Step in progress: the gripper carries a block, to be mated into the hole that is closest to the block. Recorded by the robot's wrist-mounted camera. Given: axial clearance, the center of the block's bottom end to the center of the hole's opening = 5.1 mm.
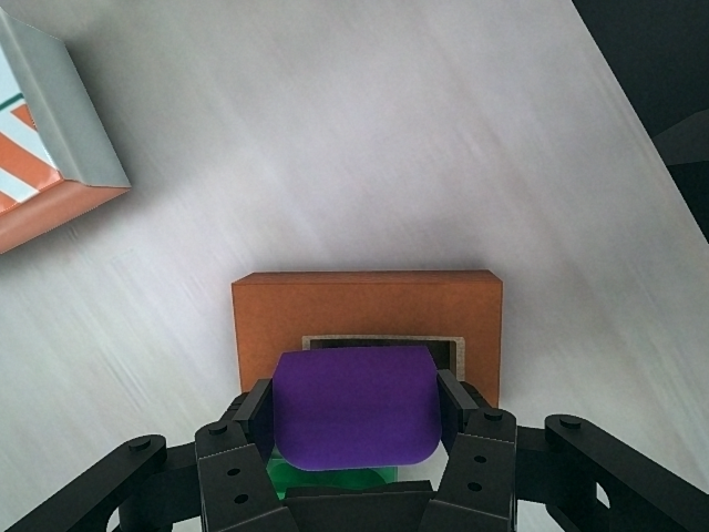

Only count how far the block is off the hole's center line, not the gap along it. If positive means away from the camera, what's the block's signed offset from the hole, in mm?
+2.4 mm
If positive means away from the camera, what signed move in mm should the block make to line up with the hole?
-2.4 mm
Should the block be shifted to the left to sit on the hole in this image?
No
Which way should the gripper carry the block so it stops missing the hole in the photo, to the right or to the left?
It should carry it to the right.
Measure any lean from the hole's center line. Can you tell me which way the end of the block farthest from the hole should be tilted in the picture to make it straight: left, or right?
Left
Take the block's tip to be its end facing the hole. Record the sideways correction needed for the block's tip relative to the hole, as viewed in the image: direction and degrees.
Right, 9.1°
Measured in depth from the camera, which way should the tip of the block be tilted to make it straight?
Away from the camera
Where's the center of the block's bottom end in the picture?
(355, 378)
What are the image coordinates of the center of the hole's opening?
(382, 374)
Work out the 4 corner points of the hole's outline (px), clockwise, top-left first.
(309, 337), (457, 339), (456, 411), (313, 405)
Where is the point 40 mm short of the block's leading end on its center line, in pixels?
(358, 443)
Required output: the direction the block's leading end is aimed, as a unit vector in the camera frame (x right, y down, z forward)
[-0.02, -0.24, 0.97]
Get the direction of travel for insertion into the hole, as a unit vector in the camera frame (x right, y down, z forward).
[0.13, -0.17, 0.98]
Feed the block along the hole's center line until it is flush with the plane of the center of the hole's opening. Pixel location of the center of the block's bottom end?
(357, 373)
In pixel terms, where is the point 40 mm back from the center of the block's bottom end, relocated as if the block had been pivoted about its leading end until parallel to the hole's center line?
(340, 435)
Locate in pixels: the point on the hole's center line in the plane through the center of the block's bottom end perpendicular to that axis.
(381, 379)
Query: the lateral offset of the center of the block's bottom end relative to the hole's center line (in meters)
0.0113 m
